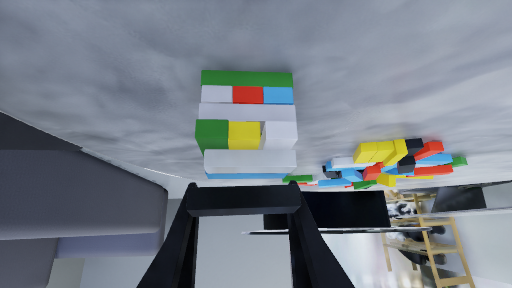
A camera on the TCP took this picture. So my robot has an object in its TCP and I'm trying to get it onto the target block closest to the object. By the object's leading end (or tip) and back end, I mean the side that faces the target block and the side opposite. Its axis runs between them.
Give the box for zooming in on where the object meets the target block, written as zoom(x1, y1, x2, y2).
zoom(170, 90, 330, 250)
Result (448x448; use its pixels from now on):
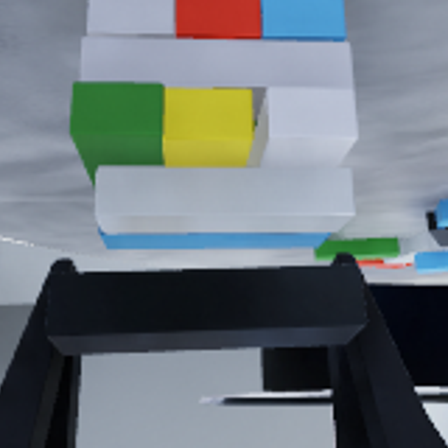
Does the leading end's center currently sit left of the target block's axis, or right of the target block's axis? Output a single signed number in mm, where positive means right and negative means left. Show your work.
Leading end at [206, 281], target block at [207, 153]
Gap along the axis ≈ 23.7 mm
Pushed straight on, it lands at [205, 154]
Its miss has a component of 1.6 px left
Scale that way ≈ 5.34 px/mm
Offset = 1.6 / 5.34 = 0.3 mm
Answer: -0.3
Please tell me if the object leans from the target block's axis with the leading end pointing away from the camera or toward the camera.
away
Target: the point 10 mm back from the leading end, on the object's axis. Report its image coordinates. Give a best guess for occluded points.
[208, 339]
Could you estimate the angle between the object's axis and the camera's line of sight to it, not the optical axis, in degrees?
73°
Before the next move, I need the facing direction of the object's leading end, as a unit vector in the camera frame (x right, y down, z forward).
[-0.05, -0.88, 0.47]
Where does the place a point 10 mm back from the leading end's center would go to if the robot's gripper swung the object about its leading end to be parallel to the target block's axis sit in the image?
[207, 341]
